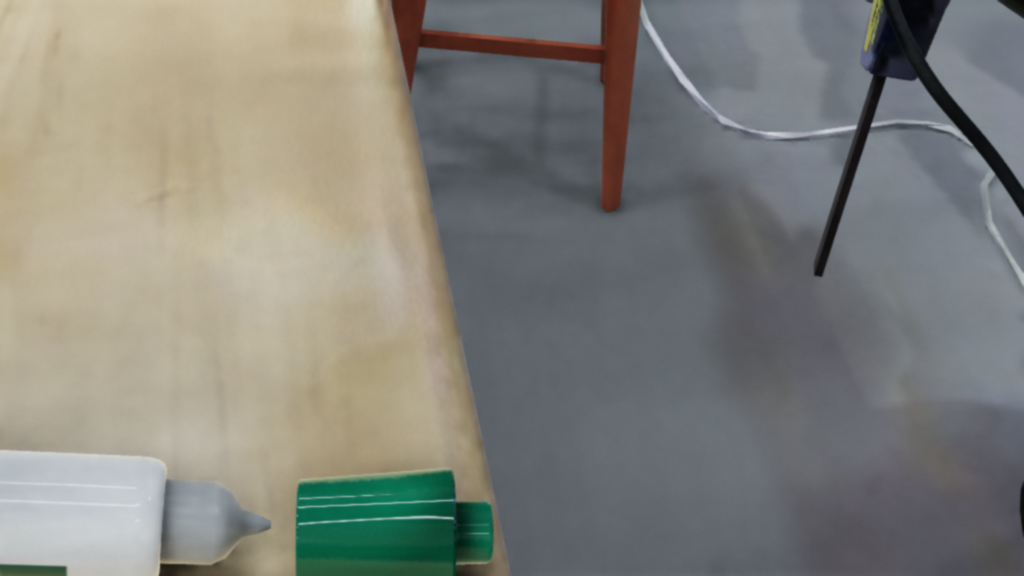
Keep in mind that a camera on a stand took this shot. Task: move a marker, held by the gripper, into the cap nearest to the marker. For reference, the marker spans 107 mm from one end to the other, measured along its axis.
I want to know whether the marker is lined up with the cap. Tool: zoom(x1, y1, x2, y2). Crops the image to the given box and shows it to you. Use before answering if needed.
zoom(0, 86, 490, 576)
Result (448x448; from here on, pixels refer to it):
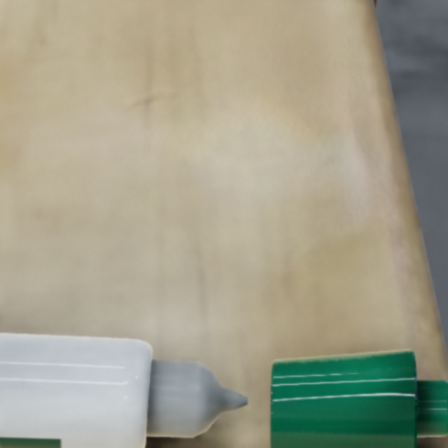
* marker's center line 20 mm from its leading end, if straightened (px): [116, 402]
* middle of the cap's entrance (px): [272, 409]
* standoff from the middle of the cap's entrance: 3.9 mm
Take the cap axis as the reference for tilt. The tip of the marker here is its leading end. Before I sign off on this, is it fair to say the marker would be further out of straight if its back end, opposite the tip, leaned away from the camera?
No
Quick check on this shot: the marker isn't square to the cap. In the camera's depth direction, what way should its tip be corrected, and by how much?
Toward the camera, 6°
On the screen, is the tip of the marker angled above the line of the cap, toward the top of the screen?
No
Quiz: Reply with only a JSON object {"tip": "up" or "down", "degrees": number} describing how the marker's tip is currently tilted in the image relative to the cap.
{"tip": "down", "degrees": 2}
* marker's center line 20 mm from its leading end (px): [115, 396]
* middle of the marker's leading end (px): [247, 401]
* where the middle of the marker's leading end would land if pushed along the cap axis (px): [272, 400]
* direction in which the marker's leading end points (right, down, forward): [0.98, 0.07, 0.21]
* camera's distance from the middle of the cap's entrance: 21.4 cm
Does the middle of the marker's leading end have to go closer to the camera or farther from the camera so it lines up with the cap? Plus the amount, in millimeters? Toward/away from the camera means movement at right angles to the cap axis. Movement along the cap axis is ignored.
Hard to tell from this view: probably between 19.0 mm closer and 1.0 mm farther. I'd look again from closer, or from another side.
